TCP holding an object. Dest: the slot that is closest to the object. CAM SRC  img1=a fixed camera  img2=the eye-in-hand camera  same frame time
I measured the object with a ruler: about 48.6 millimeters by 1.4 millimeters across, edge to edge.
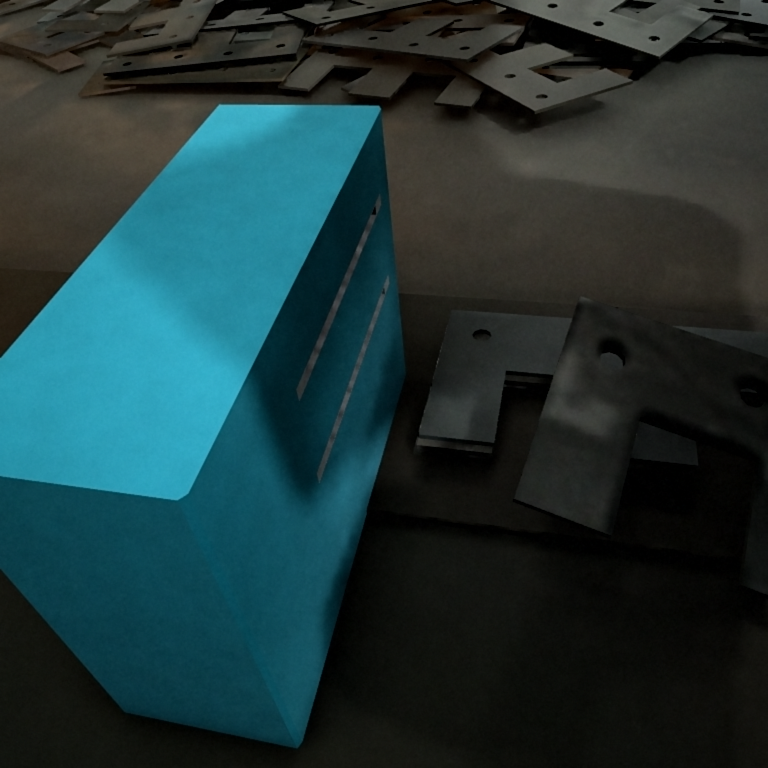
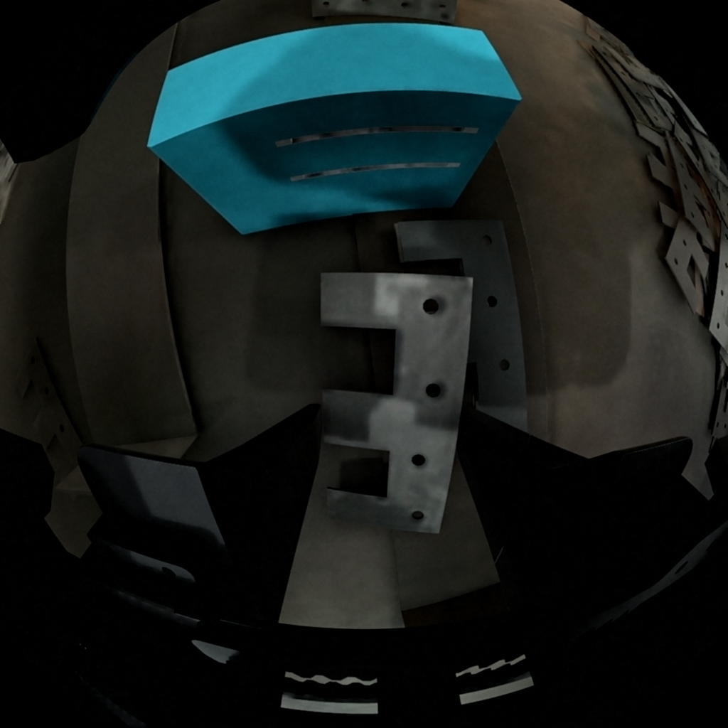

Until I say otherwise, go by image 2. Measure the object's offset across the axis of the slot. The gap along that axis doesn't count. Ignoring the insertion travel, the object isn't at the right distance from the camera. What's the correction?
Bring it closer to the camera.
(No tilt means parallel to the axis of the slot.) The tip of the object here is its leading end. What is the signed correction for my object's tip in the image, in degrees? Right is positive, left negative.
-10°
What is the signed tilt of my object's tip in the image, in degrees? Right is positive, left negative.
10°
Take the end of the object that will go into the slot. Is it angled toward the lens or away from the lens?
Toward the lens
